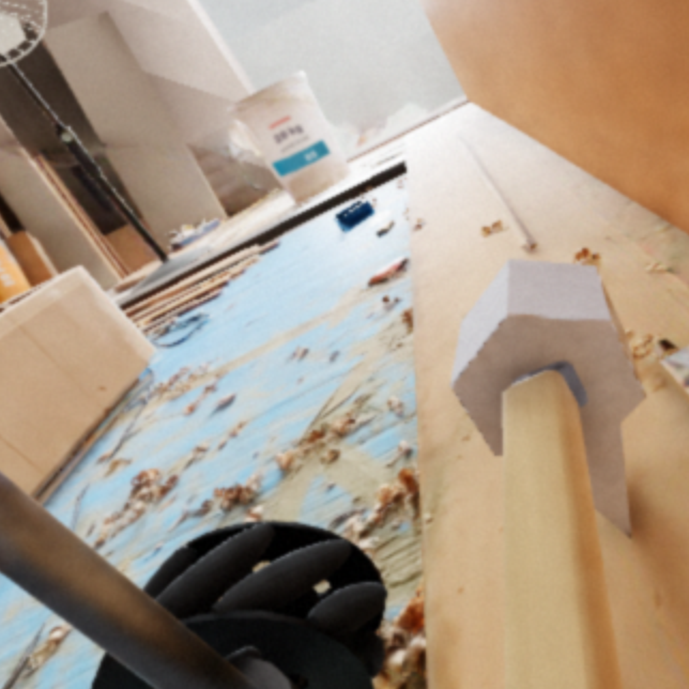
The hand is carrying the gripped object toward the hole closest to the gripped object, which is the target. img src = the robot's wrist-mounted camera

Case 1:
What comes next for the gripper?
Swing the gripped object's rear end 3° toward the camera, pivoting on its leading end. Move the gripped object 3.2 mm right and 2.4 mm away from the camera. Then push it straight in.

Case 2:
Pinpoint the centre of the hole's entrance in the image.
[550, 392]

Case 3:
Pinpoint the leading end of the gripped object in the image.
[540, 394]

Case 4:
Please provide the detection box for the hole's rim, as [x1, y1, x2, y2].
[507, 357, 591, 426]

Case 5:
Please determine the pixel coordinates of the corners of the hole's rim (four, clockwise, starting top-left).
[507, 381], [568, 357], [591, 403], [533, 426]

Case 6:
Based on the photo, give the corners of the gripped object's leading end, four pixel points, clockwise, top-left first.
[501, 386], [555, 364], [577, 402], [525, 423]

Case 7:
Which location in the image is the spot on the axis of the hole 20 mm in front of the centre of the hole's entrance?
[553, 435]

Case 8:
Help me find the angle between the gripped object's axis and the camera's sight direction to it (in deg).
40

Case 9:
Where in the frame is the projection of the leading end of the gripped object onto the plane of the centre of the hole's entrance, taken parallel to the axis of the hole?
[539, 387]

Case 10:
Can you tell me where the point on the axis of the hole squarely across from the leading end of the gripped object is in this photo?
[550, 400]
